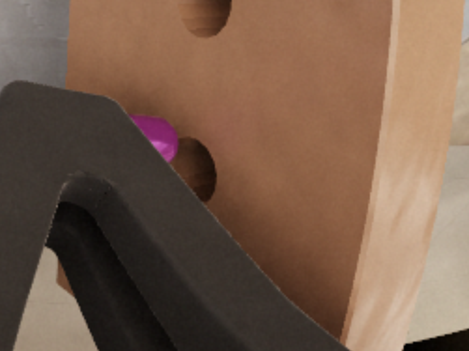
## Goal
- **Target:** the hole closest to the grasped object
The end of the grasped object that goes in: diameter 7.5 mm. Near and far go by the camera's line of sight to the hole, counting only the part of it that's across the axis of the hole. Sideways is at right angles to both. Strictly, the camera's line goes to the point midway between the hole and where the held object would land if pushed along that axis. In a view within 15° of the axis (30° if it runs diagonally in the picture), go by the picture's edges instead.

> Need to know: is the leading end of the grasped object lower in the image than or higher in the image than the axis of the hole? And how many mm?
4.5 mm higher
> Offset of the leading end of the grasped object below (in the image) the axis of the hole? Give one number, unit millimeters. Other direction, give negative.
-4.5
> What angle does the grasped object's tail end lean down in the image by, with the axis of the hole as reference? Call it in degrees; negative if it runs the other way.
-10
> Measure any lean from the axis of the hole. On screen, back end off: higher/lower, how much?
Higher, 10°
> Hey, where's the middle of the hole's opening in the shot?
(190, 171)
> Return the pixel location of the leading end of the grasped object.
(167, 143)
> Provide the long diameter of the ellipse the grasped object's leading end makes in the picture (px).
52
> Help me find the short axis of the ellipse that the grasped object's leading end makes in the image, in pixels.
29
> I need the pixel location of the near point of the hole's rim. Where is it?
(215, 166)
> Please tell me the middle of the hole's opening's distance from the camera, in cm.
8.6 cm
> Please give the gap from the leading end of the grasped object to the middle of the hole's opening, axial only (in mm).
2.9
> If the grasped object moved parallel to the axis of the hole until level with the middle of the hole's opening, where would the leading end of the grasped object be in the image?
(183, 140)
